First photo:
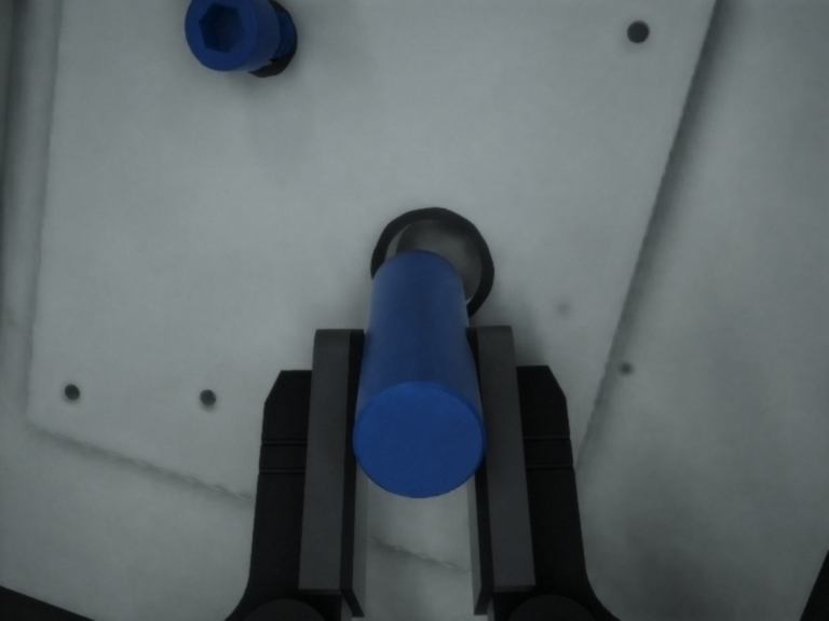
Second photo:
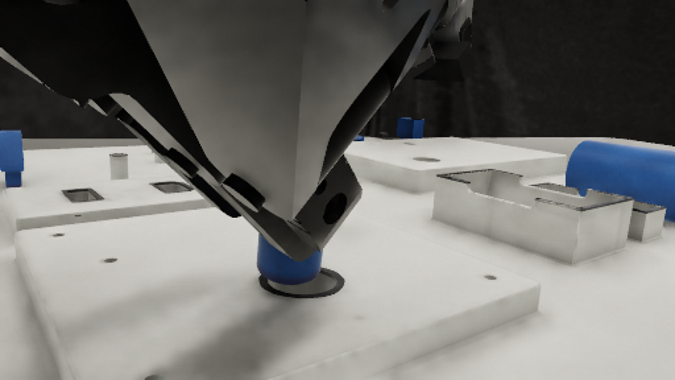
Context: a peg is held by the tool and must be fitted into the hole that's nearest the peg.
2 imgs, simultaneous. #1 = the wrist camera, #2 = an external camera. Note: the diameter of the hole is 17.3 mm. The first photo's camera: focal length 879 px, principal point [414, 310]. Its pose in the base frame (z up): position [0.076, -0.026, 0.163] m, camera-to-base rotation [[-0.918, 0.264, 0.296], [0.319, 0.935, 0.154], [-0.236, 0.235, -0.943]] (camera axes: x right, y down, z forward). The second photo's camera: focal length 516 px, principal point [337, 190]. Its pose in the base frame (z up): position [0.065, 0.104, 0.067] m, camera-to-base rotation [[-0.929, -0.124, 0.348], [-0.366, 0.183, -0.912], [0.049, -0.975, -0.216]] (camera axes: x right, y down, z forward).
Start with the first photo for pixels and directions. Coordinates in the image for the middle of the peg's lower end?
[417, 292]
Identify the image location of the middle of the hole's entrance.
[432, 268]
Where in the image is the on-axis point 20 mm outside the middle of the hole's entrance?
[403, 293]
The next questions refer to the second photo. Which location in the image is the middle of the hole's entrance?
[302, 280]
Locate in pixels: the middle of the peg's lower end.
[288, 266]
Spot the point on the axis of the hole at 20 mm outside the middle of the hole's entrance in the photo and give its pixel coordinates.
[305, 203]
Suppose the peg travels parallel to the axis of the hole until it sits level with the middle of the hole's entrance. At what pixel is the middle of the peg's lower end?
[288, 281]
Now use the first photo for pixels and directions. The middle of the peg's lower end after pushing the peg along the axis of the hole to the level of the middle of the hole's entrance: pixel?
[422, 287]
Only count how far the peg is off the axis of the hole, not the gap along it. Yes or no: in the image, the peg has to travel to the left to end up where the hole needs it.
No
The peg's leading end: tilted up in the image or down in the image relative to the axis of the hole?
up
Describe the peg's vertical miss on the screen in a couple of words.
Too far down
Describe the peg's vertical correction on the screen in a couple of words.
Move it up
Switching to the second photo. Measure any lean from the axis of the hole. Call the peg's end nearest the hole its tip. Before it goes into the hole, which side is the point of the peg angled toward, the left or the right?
It's angled toward the left.
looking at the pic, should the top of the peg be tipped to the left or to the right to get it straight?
left
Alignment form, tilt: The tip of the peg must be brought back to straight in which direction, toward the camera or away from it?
The tip must be brought back 15° toward the camera.
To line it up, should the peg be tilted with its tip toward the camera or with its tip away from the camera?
Tilt it 15° with its tip toward the camera.
